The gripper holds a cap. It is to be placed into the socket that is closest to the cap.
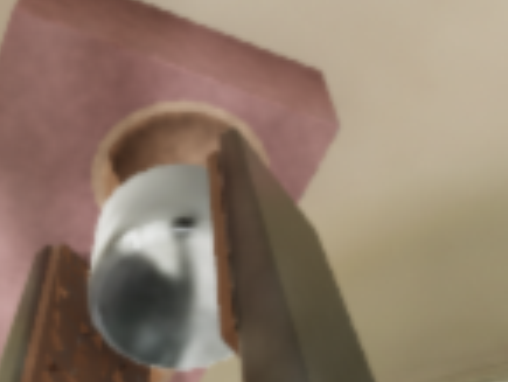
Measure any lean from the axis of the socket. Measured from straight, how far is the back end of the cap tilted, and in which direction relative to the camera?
4°, toward the camera
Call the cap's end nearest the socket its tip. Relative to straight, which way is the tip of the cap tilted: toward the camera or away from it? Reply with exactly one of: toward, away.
away
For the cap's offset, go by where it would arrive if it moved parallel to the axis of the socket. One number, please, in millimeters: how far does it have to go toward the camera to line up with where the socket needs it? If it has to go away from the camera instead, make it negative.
+2.2 mm
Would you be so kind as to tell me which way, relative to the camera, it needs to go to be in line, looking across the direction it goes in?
Toward the camera
